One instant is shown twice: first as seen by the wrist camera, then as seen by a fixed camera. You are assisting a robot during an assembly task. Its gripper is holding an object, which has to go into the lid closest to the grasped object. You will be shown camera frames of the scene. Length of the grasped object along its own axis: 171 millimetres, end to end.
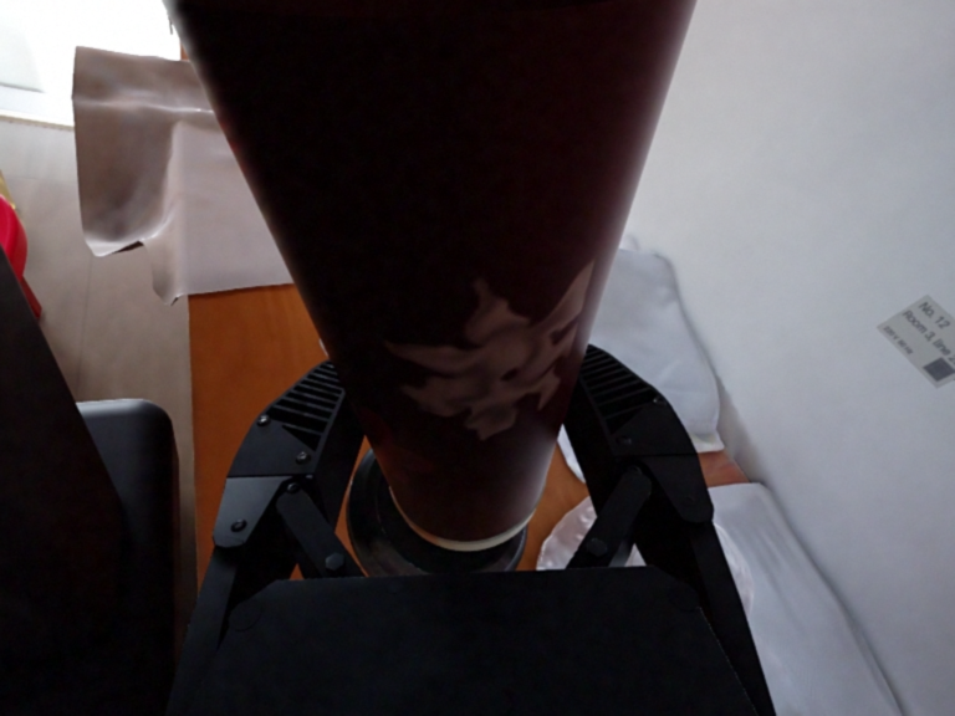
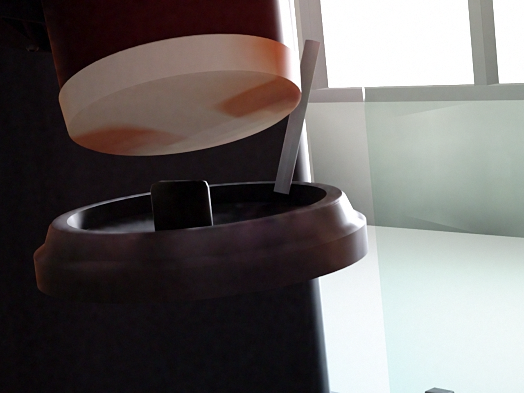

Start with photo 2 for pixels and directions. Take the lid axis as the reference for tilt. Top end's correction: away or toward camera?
toward
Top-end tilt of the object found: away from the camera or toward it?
The top end is tilted 23.4° away from the camera.
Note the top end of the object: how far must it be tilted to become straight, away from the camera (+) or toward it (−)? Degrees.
-23.4°
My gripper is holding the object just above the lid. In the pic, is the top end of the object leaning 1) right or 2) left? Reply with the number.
2
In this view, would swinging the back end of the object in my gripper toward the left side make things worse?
Yes
